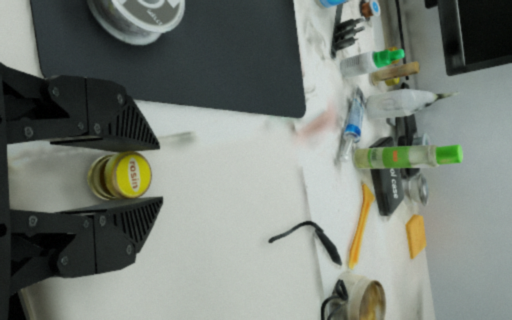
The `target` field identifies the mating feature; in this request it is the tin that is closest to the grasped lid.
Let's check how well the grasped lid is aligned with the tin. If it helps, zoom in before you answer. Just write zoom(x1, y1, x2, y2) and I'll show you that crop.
zoom(80, 130, 180, 230)
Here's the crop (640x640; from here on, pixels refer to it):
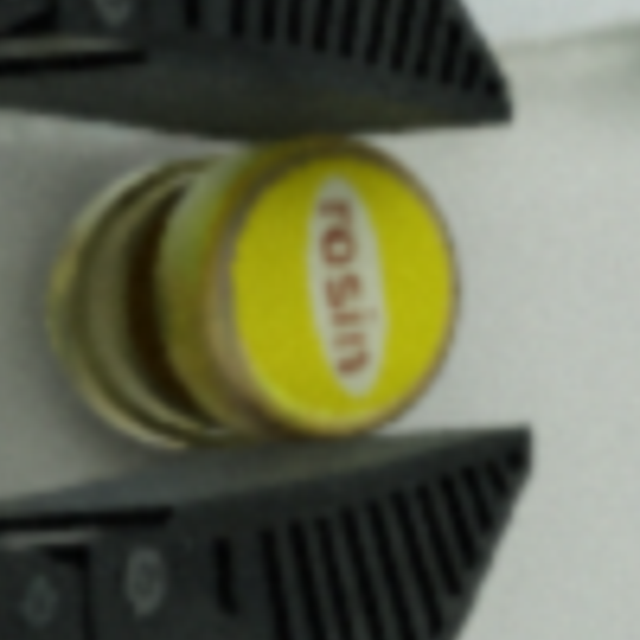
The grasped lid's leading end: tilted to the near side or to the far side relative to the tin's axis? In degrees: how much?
14 degrees to the near side
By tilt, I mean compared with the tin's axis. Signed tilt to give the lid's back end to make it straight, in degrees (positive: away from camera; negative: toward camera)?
-14°
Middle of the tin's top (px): (251, 299)
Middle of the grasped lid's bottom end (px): (292, 290)
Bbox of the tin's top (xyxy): [112, 166, 379, 433]
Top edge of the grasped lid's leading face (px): (282, 141)
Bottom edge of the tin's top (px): (260, 433)
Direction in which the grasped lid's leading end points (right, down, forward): [-0.85, 0.08, 0.52]
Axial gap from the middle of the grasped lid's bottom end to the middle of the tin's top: 0.0045 m
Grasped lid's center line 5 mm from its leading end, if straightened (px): (314, 289)
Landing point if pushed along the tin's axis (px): (274, 292)
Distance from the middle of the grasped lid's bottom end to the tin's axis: 0.0023 m
